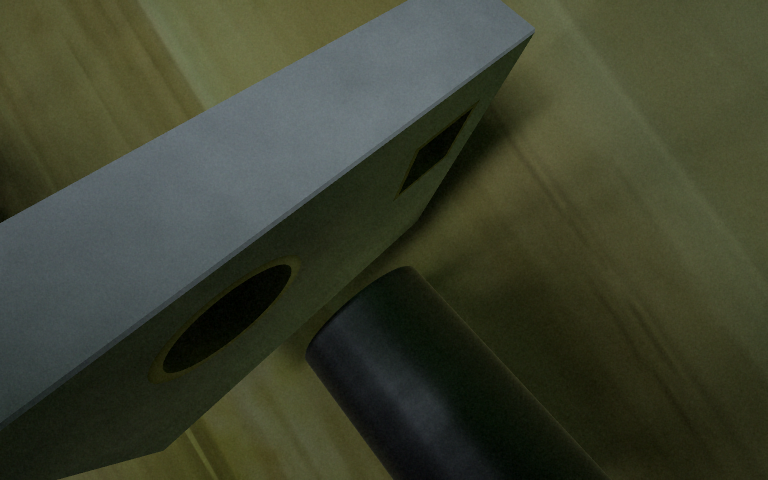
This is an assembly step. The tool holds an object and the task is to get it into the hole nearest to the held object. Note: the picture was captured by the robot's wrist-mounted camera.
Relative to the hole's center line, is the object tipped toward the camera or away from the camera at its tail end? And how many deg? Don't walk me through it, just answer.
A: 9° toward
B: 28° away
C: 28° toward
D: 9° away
A
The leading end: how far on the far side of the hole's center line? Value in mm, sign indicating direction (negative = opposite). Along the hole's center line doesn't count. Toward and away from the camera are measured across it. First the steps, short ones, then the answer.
Leading end at (361, 312), hole at (233, 317)
Gap along the axis ≈ 18.9 mm
Pushed straight in, it lands at (305, 255)
Its miss has a component of 1.1 px away from the camera
Scale that way ≈ 1.13 px/mm
Offset = 1.1 / 1.13 = 1.0 mm
Answer: 1.0
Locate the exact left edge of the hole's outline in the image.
(170, 373)
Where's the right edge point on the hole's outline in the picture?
(290, 267)
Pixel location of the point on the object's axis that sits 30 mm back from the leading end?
(452, 422)
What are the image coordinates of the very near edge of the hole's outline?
(209, 307)
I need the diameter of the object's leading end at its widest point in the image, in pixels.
142 px
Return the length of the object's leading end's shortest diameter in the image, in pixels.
32 px
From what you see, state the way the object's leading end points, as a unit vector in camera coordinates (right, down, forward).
[-0.64, -0.70, 0.32]
